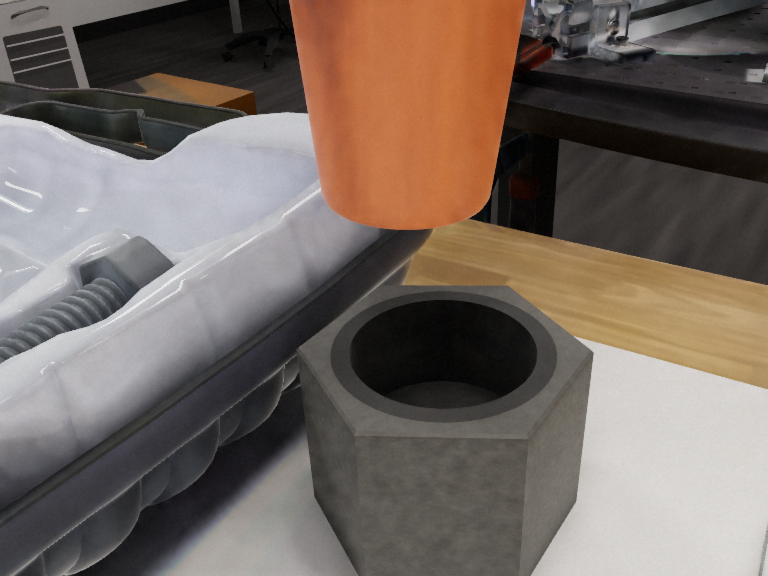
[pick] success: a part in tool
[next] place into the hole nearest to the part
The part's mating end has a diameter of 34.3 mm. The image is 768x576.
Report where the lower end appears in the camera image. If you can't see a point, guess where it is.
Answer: (405, 195)
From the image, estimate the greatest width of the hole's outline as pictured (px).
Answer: 188 px
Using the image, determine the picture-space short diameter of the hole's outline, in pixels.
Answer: 108 px
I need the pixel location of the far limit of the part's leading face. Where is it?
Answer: (406, 163)
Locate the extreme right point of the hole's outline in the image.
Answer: (537, 347)
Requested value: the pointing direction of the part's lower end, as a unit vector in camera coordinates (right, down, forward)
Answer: [0.00, 0.86, 0.51]
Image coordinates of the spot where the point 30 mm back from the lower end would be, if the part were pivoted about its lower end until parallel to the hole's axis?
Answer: (400, 19)
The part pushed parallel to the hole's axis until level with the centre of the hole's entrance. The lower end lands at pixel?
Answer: (410, 340)
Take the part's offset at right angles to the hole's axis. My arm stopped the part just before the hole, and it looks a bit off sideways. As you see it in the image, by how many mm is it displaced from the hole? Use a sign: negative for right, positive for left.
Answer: +6 mm
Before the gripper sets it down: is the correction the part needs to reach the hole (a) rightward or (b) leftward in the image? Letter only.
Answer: a
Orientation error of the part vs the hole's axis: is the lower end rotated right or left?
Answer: left
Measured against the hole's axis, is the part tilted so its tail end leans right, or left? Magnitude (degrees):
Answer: right, 2 degrees
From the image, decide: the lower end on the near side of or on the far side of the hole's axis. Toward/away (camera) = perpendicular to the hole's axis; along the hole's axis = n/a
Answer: far side
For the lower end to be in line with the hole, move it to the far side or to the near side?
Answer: near side
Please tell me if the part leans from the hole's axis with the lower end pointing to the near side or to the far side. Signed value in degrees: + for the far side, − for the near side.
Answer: +1
